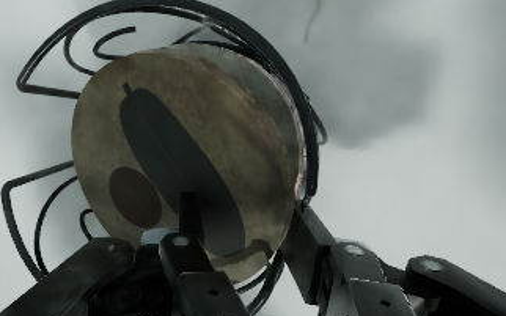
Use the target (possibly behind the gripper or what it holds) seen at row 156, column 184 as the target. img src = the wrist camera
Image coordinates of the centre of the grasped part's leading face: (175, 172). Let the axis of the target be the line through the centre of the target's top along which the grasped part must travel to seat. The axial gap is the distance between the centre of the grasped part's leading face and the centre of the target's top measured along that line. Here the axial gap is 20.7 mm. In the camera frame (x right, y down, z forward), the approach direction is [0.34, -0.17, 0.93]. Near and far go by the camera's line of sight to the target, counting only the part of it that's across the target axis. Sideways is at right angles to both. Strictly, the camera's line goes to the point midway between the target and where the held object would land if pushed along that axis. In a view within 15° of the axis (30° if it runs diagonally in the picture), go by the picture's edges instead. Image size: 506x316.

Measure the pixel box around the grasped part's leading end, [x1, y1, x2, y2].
[85, 48, 295, 276]

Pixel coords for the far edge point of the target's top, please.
(99, 199)

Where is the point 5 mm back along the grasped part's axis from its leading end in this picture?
(168, 177)

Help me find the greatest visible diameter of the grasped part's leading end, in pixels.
247

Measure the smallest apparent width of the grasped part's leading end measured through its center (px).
186

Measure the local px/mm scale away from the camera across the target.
2.1

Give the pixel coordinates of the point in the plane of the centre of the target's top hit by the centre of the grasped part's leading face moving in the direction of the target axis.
(189, 164)

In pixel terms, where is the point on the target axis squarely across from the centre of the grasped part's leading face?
(170, 163)

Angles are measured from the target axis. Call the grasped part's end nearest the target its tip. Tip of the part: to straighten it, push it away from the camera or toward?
Away

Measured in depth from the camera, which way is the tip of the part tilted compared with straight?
Toward the camera

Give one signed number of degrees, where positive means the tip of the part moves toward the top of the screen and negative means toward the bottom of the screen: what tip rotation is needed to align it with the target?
-6

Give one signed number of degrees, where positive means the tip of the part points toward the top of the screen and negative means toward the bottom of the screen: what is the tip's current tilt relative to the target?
6

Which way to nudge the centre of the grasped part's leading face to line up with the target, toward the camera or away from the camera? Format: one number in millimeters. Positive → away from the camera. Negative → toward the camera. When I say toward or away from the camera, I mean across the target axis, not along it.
0.5

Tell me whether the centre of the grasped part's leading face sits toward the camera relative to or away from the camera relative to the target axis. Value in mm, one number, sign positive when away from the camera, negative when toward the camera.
-0.5

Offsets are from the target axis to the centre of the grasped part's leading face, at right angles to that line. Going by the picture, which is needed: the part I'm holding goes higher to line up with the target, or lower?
higher

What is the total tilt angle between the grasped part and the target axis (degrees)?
22
